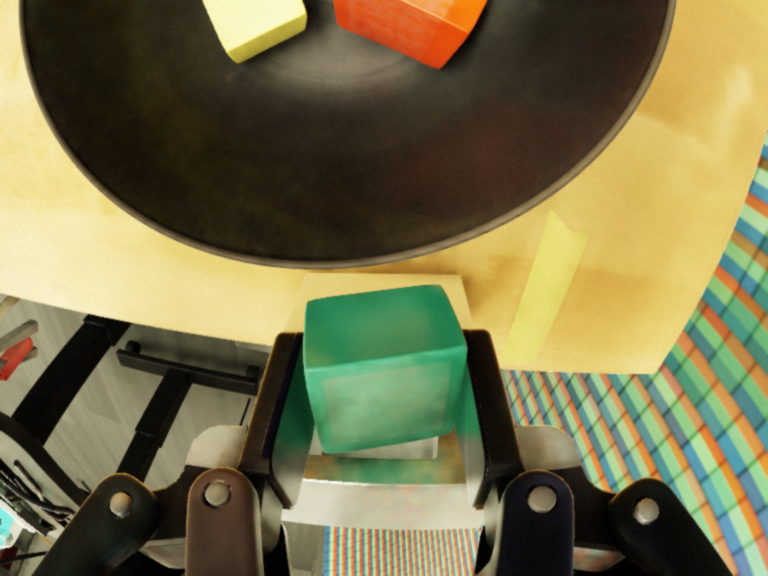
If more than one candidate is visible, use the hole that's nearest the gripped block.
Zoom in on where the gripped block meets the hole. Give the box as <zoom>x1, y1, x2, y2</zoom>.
<zoom>210, 250, 520, 560</zoom>
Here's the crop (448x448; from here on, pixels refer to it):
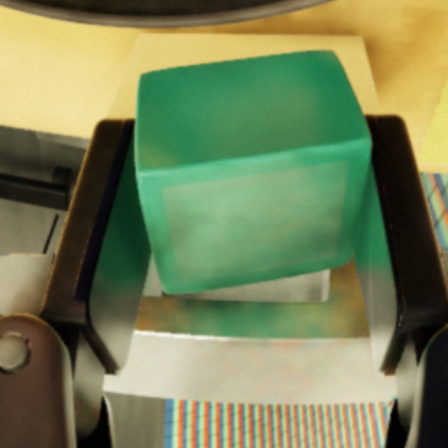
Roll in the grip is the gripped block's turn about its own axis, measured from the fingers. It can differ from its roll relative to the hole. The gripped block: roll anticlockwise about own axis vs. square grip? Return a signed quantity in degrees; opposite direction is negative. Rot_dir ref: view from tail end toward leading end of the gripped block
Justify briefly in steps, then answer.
Across its leading end, its midline runs from (159, 249) to (339, 220)
Square in the fingers, that would run from (160, 233) to (343, 235)
So it's rolled about 12° anticlockwise
So: 12
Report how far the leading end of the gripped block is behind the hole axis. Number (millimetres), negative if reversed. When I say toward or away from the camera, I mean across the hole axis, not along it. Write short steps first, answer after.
Leading end at (251, 236), hole at (239, 247)
Gap along the axis ≈ 3.4 mm
Pushed straight in, it lands at (251, 246)
Its miss has a component of 0.1 px away from the viewer
Scale that way ≈ 4.03 px/mm
Offset = 0.1 / 4.03 = 0.0 mm
So: 0.0
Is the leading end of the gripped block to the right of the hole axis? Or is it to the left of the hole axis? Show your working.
Leading end at (251, 236), hole at (239, 247)
Gap along the axis ≈ 3.4 mm
Pushed straight in, it lands at (251, 246)
Its miss has a component of 12.3 px to the right
Scale that way ≈ 5.12 px/mm
Offset = 12.3 / 5.12 = 2.4 mm
So: Right
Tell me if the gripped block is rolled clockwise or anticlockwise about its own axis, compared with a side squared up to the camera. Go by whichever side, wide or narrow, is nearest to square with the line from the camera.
Anticlockwise
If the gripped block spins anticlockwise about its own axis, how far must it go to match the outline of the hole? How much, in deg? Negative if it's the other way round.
-14
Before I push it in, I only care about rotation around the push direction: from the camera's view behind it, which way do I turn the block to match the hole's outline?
Clockwise
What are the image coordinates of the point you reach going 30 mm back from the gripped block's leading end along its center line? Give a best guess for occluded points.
(251, 117)
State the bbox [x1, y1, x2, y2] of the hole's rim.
[135, 196, 337, 302]
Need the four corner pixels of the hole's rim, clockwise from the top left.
(157, 196), (329, 201), (337, 302), (135, 294)
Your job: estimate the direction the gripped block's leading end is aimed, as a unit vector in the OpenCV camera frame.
[0.00, 0.83, 0.55]
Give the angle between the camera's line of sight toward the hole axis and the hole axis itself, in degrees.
37°
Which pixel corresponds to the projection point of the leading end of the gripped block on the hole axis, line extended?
(239, 236)
